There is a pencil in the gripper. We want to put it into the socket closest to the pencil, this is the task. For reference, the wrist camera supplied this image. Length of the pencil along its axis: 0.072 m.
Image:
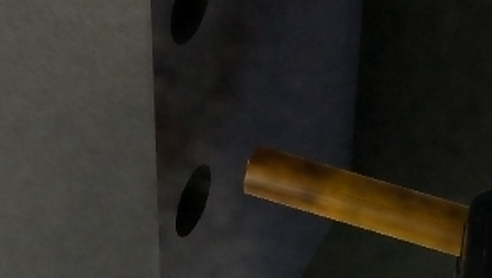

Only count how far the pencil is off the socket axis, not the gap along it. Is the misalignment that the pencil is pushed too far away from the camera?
No
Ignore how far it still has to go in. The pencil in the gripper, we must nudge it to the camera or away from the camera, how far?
Away from the camera, 3 mm.
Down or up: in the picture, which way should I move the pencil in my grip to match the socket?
down
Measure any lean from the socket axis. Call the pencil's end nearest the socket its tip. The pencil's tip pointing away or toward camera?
toward
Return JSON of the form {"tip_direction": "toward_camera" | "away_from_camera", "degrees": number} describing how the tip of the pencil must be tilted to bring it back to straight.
{"tip_direction": "away_from_camera", "degrees": 7}
